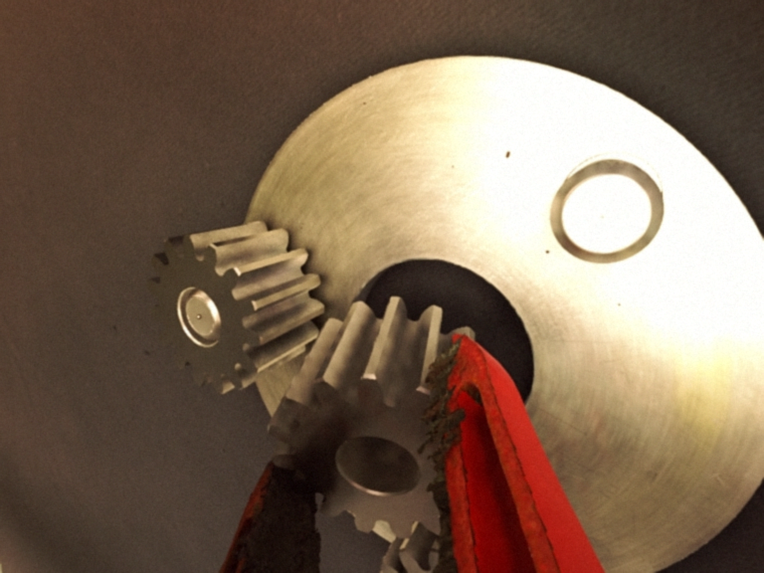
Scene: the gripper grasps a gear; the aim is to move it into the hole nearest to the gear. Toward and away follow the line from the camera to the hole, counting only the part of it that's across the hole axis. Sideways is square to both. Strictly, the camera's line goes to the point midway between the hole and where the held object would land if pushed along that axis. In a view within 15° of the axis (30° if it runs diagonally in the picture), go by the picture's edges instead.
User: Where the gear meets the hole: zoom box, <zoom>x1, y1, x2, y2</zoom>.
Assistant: <zoom>290, 160, 670, 540</zoom>
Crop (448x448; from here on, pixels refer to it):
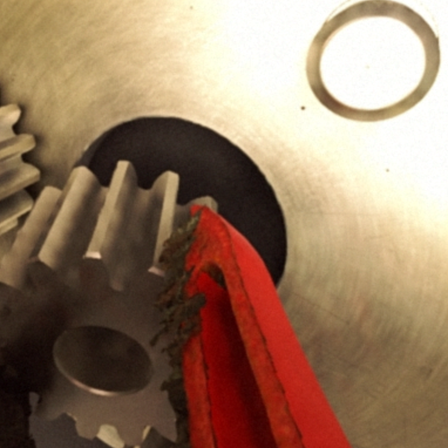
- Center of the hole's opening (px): [164, 231]
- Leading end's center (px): [129, 253]
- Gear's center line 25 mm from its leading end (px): [102, 361]
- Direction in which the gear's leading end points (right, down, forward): [0.20, -0.48, 0.86]
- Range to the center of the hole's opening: 10.9 cm
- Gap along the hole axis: 13.2 mm
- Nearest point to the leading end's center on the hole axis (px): [138, 258]
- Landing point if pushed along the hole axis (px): [155, 227]
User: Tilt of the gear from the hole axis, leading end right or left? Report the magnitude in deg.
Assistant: Left, 20°
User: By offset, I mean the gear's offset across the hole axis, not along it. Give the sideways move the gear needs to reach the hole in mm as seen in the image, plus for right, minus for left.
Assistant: +2.0 mm
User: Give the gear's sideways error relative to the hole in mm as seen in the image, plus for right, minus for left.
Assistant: -2.0 mm
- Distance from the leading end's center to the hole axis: 2.2 mm
